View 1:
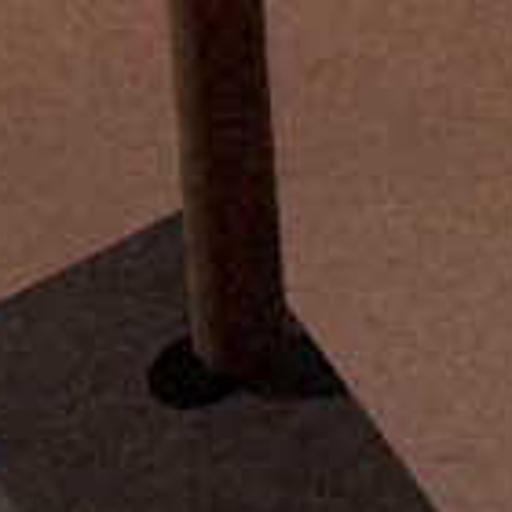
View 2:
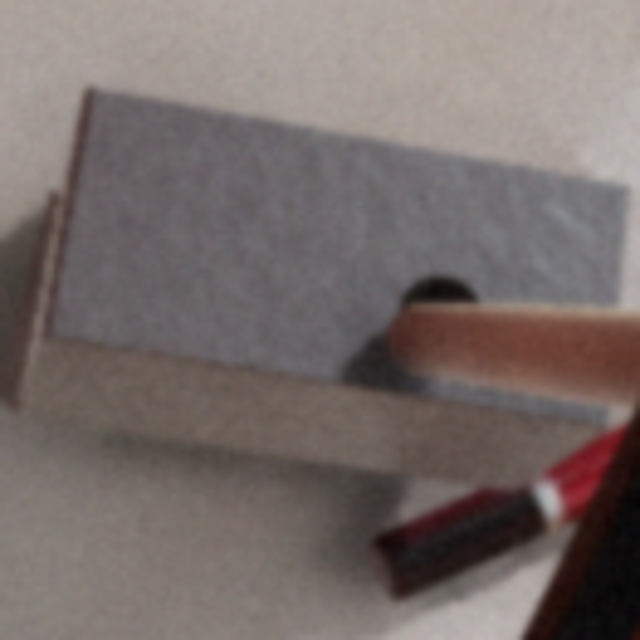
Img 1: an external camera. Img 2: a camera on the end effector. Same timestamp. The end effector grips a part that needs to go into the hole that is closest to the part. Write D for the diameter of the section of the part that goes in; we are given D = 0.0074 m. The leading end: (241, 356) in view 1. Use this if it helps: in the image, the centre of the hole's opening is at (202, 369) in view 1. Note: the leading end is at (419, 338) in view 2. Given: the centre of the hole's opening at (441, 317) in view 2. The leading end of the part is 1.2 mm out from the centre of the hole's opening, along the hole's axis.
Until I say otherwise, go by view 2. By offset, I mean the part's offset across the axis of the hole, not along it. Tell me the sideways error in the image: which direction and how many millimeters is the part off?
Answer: Left, 3 mm
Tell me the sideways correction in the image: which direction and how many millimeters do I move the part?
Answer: Right, 3 mm
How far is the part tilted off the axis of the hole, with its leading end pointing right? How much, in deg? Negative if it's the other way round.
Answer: -1
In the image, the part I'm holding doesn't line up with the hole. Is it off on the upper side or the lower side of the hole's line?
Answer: lower
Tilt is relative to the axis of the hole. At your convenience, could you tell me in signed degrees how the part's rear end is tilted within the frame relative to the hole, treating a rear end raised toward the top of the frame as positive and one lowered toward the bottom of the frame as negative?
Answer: -14°
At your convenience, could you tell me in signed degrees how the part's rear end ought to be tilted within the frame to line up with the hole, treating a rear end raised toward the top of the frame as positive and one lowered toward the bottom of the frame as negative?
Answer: +14°
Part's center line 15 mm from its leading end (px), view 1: (229, 193)
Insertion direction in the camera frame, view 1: [0.28, 0.73, 0.62]
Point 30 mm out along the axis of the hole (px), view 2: (513, 240)
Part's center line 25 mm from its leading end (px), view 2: (478, 344)
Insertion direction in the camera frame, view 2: [-0.25, 0.33, 0.91]
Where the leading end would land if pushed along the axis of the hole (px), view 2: (417, 341)
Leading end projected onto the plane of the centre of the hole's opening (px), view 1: (246, 367)
